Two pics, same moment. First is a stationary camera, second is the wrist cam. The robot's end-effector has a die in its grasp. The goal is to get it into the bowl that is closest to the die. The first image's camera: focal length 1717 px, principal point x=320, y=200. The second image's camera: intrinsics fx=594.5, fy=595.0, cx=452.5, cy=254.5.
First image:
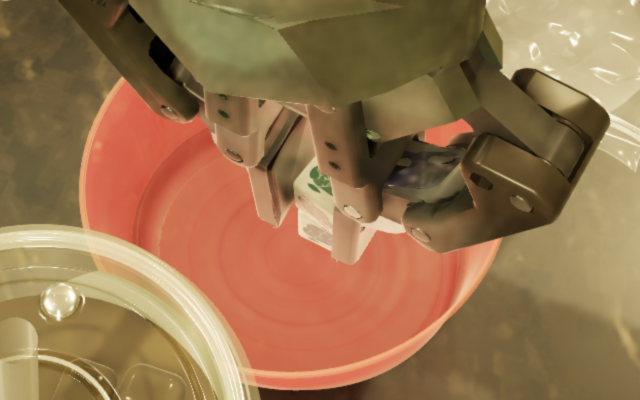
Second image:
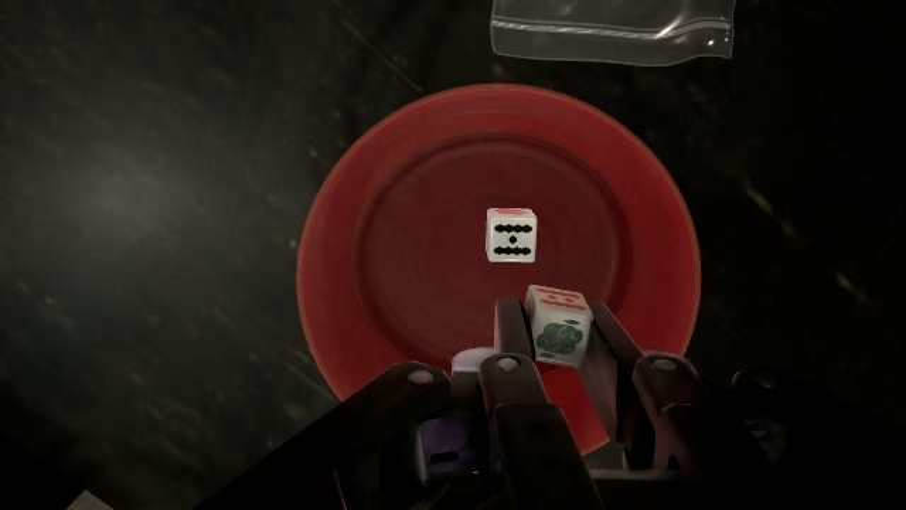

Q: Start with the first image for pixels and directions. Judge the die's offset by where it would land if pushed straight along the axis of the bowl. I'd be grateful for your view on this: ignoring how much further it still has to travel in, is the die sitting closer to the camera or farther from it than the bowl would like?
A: closer
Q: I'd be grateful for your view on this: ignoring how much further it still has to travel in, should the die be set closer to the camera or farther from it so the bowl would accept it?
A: farther
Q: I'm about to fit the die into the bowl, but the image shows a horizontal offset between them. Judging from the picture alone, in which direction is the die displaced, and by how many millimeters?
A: Right, 11.2 mm.
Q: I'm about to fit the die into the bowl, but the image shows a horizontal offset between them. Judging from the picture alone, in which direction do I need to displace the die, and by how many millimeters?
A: Left, 11.2 mm.
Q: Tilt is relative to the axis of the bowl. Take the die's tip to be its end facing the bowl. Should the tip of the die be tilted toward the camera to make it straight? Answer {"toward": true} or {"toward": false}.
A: {"toward": true}
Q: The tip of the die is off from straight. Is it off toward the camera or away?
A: away
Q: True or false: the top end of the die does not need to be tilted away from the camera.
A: False
